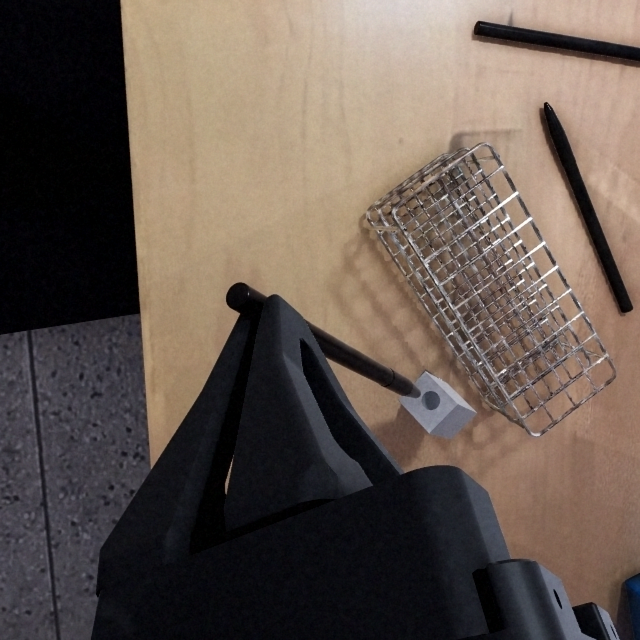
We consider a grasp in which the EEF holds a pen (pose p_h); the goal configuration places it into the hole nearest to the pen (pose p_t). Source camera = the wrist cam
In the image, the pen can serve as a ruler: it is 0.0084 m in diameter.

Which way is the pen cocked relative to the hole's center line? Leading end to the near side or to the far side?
Near side
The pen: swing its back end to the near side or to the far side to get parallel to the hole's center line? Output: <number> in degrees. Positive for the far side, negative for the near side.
-3
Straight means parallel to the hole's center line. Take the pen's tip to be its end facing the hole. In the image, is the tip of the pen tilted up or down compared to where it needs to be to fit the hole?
down
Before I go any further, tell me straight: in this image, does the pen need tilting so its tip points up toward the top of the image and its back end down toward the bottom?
Yes
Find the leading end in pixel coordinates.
(419, 395)
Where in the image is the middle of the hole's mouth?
(430, 400)
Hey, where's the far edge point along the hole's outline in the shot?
(422, 396)
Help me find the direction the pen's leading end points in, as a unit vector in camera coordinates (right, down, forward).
[0.48, 0.29, 0.83]
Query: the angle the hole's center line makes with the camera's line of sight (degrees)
18
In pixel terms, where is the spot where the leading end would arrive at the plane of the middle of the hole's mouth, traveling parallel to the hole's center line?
(431, 400)
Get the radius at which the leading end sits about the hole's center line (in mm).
0
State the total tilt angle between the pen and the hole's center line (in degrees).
4
